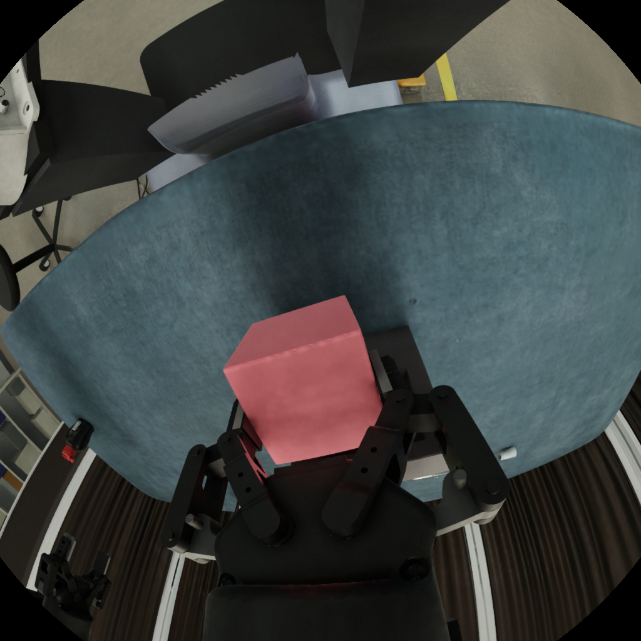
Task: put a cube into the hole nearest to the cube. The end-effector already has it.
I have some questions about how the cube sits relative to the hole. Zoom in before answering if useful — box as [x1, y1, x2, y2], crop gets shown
[170, 190, 520, 540]
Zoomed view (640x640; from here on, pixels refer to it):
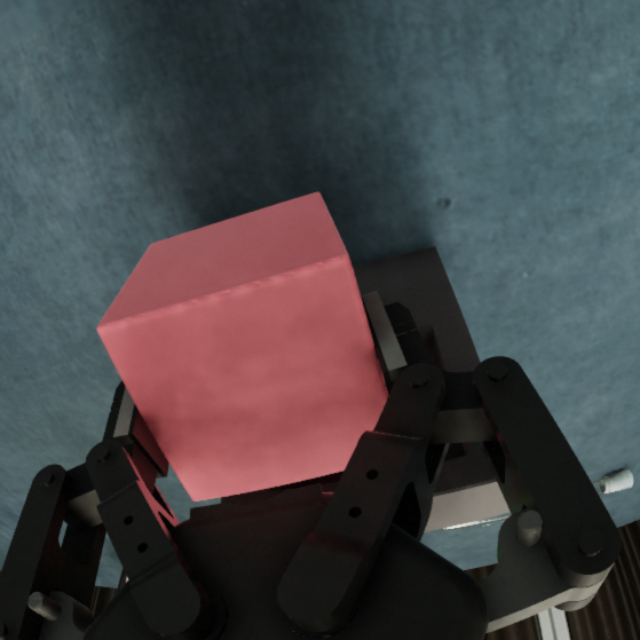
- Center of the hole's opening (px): (360, 401)
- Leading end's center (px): (291, 418)
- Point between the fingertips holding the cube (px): (260, 346)
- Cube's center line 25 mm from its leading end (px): (270, 365)
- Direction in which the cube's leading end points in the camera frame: [0.30, 0.90, 0.30]
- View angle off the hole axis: 40°
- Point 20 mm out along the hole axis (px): (349, 368)
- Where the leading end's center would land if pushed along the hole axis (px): (298, 432)
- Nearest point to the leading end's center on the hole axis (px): (355, 386)
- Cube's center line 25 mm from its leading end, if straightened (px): (270, 375)
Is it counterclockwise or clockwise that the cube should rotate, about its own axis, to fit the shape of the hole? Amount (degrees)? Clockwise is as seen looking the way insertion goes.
6° clockwise
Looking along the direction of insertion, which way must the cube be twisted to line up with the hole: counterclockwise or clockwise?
clockwise
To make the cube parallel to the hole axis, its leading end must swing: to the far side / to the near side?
Far side
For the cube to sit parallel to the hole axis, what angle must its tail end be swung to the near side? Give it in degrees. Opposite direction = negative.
+12
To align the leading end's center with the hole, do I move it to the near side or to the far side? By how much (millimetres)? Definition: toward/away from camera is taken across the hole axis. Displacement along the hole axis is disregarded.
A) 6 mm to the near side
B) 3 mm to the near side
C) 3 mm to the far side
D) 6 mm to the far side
C
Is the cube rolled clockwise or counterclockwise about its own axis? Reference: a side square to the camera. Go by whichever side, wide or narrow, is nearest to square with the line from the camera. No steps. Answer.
Clockwise
